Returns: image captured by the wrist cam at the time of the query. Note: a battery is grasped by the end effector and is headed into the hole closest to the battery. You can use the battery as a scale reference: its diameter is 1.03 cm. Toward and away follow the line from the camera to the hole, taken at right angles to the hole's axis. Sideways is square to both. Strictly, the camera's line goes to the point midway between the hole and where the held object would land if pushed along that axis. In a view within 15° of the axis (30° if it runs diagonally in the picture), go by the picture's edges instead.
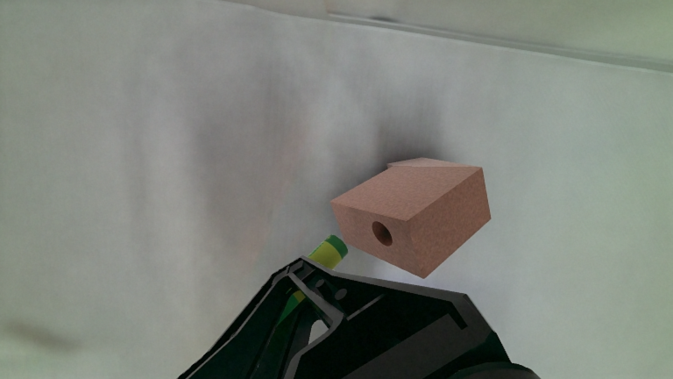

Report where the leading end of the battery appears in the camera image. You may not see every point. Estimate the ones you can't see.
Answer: (340, 242)

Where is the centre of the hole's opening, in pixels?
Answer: (381, 233)

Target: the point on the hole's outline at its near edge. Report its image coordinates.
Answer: (388, 229)

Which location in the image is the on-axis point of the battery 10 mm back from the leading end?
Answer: (323, 259)

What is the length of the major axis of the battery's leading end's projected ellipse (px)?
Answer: 26 px

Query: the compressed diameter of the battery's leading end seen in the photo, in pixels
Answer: 9 px

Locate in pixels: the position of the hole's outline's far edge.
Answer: (376, 237)

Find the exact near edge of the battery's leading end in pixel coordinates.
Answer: (344, 238)

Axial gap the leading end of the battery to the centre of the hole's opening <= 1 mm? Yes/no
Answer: no

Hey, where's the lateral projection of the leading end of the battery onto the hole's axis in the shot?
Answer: (353, 253)

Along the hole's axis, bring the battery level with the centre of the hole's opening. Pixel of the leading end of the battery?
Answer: (368, 223)

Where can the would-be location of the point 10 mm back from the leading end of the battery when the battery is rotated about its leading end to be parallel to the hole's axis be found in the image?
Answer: (320, 255)

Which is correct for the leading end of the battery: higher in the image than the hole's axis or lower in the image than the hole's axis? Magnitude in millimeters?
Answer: higher, 6.3 mm

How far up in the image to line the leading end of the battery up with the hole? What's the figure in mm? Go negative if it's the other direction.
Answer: -6.3

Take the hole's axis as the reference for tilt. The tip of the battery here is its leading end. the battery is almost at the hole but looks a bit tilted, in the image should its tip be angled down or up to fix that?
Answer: its tip should be angled down.

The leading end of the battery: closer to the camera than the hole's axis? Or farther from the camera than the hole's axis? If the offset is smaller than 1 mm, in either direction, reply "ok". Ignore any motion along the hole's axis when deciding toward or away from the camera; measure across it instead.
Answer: farther

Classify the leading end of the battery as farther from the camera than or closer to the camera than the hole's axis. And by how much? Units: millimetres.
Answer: farther, 4.6 mm
